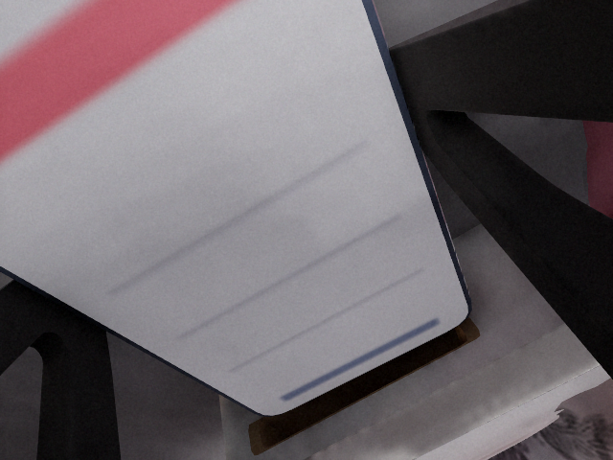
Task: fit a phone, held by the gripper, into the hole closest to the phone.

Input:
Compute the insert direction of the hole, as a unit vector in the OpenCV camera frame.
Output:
[0.44, 0.61, 0.67]
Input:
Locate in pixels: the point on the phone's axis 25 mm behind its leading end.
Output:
x=333, y=326
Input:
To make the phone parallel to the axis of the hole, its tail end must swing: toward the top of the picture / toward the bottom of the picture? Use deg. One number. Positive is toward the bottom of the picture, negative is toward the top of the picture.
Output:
1
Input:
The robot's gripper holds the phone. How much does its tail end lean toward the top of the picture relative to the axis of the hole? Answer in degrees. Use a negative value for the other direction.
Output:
1
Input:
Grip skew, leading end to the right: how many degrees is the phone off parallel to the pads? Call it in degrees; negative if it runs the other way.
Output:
0
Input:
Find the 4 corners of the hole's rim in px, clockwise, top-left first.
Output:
x=257, y=421, x=452, y=316, x=469, y=340, x=263, y=450
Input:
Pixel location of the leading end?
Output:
x=364, y=361
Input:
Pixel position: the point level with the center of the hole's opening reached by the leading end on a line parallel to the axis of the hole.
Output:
x=370, y=367
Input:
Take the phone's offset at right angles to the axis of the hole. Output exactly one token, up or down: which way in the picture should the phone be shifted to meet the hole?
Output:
down
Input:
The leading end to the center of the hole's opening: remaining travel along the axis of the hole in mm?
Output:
5.4 mm
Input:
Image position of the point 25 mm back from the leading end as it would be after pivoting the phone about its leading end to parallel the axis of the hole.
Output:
x=334, y=328
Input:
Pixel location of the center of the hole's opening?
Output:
x=357, y=383
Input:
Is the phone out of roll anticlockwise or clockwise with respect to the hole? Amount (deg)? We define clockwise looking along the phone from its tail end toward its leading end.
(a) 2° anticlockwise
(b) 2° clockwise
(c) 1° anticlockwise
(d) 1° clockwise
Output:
b
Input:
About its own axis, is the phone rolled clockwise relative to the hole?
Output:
Yes
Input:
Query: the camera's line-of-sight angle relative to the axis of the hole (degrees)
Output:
27
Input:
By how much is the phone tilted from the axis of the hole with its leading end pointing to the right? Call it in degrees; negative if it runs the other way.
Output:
1
